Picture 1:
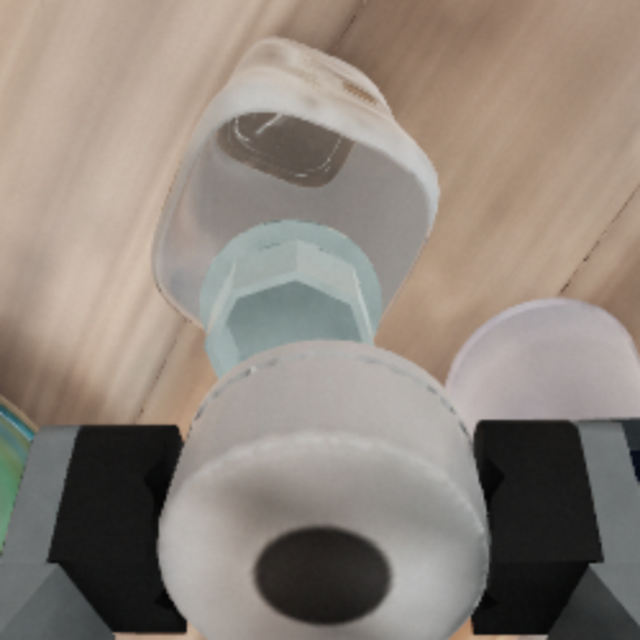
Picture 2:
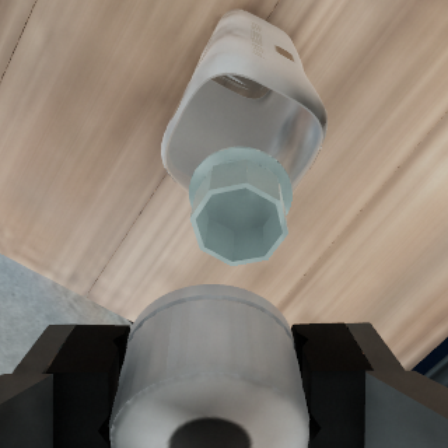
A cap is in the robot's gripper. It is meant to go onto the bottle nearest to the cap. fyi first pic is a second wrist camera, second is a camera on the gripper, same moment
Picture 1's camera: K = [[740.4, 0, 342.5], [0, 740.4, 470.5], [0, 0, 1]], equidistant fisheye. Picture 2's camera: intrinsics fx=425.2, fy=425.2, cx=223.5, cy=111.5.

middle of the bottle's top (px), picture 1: [290, 350]
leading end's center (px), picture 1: [328, 466]
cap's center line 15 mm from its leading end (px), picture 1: [323, 561]
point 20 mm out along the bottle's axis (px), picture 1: [290, 423]
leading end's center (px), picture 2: [211, 347]
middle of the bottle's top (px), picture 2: [239, 226]
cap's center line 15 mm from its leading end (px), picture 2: [210, 429]
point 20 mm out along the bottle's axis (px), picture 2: [237, 280]
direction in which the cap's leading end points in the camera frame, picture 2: [-0.02, -0.35, 0.94]
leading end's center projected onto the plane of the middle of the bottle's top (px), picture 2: [221, 237]
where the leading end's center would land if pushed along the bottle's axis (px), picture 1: [319, 327]
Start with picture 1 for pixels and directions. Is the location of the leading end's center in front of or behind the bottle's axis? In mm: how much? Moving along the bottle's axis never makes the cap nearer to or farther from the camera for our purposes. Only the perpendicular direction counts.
in front, 4 mm
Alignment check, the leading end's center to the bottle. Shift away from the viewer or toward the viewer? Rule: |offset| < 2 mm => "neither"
away
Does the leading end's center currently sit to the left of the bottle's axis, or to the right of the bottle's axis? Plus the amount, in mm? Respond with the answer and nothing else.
right, 4 mm
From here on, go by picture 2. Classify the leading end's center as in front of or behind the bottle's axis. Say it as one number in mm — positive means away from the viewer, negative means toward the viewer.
4
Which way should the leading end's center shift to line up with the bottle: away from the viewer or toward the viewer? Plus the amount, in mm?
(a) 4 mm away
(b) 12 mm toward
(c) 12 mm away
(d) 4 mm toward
d
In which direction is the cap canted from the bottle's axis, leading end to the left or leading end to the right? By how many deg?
left, 4°
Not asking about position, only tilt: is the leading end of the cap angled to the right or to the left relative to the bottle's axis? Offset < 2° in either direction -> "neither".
left
